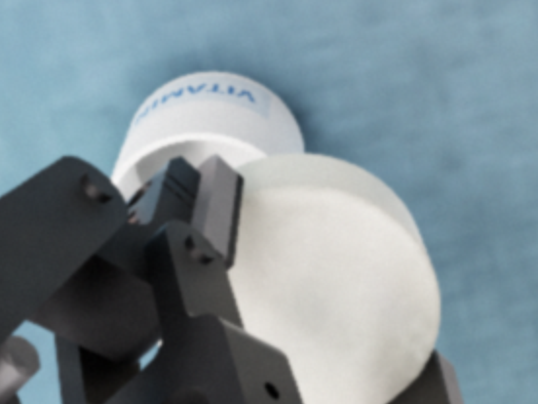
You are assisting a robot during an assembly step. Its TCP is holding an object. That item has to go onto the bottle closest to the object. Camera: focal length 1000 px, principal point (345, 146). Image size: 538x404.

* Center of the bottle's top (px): (202, 227)
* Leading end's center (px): (296, 271)
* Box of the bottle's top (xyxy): [99, 132, 304, 315]
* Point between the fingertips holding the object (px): (301, 300)
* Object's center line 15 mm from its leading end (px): (298, 309)
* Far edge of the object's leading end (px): (284, 379)
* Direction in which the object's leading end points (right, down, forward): [-0.06, -0.37, 0.93]
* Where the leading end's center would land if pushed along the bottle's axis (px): (296, 204)

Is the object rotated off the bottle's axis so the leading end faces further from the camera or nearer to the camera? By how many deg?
Further, 1°

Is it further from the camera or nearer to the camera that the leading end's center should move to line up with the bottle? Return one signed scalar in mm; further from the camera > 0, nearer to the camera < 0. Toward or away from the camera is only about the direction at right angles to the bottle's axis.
8.2
